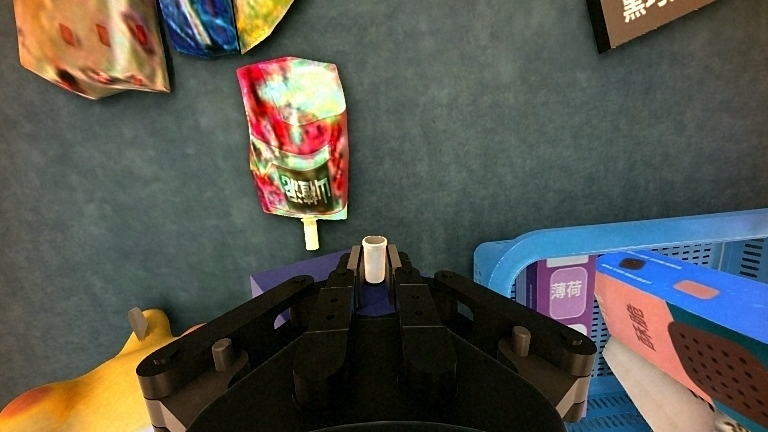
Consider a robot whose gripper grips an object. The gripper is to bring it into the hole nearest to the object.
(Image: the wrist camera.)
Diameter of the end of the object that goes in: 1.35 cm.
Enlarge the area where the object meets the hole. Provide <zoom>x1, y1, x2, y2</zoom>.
<zoom>330, 220, 430, 320</zoom>
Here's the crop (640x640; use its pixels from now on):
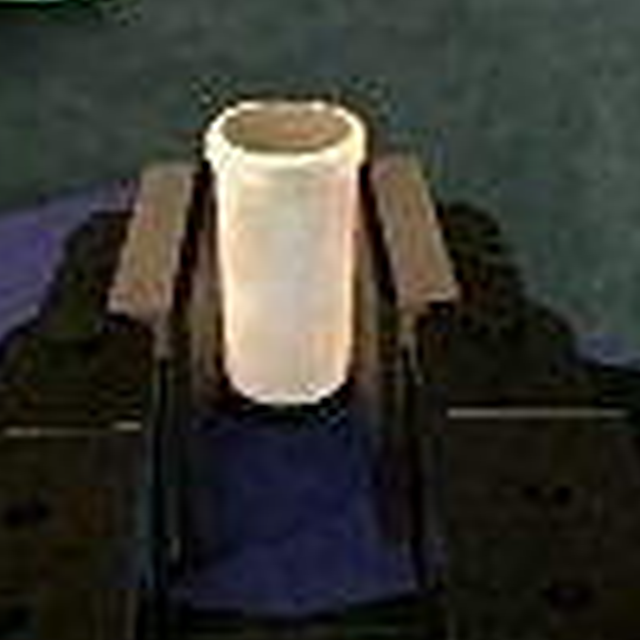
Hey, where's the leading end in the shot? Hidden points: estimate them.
(287,372)
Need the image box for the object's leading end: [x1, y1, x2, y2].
[226, 338, 348, 408]
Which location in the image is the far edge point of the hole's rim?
(282,360)
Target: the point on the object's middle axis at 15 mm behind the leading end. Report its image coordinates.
(286,243)
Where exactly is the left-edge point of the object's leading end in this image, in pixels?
(225,373)
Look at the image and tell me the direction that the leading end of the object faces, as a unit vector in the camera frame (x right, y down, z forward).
[-0.01, 0.95, 0.32]
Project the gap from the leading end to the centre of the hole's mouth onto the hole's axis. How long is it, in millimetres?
5 mm
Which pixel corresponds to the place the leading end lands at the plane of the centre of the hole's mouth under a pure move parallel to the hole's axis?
(288,414)
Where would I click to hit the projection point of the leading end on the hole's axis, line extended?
(282,350)
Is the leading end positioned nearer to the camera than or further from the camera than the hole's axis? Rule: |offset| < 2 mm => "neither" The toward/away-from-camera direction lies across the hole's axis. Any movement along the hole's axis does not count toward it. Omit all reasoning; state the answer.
Nearer
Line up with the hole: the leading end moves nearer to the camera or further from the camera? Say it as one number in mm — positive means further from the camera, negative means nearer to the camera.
5
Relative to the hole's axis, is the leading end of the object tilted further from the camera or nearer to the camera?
Further
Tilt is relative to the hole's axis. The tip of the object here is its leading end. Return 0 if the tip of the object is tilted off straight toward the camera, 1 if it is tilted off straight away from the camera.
1
